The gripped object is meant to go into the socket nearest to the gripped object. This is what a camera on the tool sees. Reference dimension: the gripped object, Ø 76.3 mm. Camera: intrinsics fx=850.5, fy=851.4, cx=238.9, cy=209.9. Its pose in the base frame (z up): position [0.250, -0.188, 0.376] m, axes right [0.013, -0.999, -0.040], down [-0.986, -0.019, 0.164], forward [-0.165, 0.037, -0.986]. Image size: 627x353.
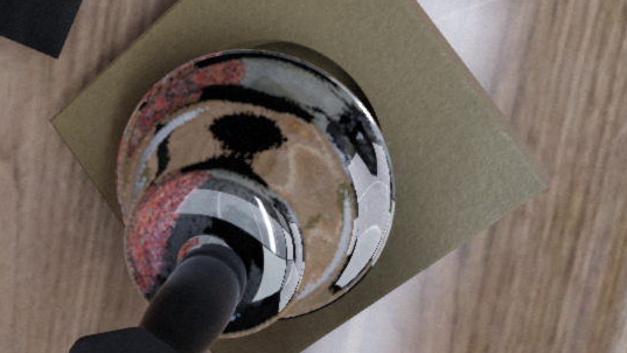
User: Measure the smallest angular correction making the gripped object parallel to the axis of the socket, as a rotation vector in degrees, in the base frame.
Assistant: [-8, 10, -3]

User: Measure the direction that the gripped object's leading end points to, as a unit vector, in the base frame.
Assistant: [0.19, -0.17, -0.97]

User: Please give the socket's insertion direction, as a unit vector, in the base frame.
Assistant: [0.00, -0.31, -0.95]

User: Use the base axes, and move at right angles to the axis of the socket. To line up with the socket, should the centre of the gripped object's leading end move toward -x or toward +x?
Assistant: +x

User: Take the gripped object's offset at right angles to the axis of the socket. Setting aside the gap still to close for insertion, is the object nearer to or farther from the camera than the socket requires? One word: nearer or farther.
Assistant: nearer

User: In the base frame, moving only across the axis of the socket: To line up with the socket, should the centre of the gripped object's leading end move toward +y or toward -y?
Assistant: +y

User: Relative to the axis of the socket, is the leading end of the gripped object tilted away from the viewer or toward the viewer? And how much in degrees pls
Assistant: away, 3.9°

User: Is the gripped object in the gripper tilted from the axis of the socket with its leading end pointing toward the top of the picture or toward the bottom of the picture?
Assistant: up

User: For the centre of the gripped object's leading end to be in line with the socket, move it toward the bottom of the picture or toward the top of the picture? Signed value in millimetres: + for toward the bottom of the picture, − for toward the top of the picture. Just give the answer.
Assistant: -6.2

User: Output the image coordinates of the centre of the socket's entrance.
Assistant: (264, 163)

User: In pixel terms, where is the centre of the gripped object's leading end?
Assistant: (252, 190)

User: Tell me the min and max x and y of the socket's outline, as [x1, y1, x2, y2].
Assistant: [155, 40, 385, 283]

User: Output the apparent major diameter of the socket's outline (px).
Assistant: 244 px

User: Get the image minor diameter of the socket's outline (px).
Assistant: 229 px

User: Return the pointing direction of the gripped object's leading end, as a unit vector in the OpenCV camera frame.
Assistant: [0.21, -0.34, 0.92]

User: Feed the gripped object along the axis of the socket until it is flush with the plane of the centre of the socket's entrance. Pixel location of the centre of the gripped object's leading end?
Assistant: (297, 173)

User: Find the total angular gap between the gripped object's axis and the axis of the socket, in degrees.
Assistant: 13.6°
